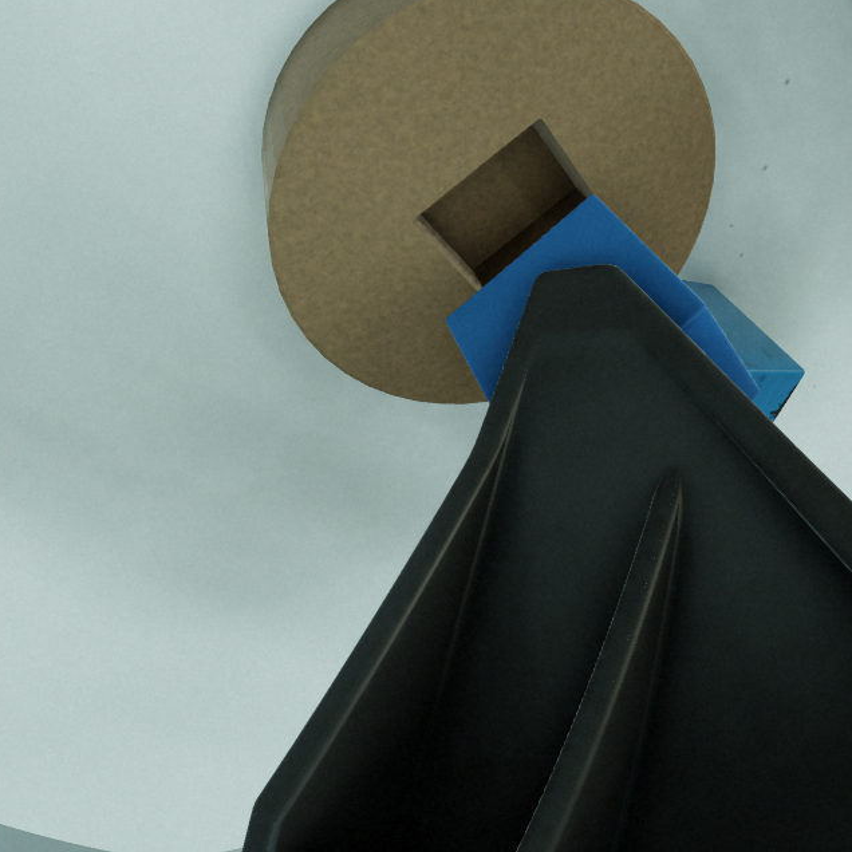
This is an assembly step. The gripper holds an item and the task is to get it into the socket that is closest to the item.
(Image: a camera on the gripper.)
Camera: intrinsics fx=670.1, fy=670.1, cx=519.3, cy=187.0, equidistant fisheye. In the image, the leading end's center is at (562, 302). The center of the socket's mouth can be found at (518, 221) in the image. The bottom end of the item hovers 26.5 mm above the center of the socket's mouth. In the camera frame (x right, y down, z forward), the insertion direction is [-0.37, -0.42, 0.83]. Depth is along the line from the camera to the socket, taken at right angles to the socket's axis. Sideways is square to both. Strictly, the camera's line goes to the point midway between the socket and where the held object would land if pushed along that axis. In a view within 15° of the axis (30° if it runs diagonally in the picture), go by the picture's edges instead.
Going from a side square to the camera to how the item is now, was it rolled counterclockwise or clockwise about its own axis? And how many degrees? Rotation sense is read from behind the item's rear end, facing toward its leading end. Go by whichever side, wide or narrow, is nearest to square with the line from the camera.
counterclockwise, 5 degrees
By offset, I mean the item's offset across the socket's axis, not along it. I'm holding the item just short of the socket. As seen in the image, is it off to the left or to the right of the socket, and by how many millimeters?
To the left, 3 mm
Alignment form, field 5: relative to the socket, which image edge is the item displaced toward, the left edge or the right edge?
Left edge
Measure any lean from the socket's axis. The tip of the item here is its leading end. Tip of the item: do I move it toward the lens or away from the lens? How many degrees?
Away from the lens, 5°
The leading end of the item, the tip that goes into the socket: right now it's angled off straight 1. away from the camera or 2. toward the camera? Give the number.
2
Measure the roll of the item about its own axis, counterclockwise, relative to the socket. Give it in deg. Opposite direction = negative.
2
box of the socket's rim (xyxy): [411, 117, 611, 312]
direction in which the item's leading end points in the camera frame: [-0.41, -0.47, 0.78]
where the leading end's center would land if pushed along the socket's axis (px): (505, 226)
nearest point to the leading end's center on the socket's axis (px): (577, 296)
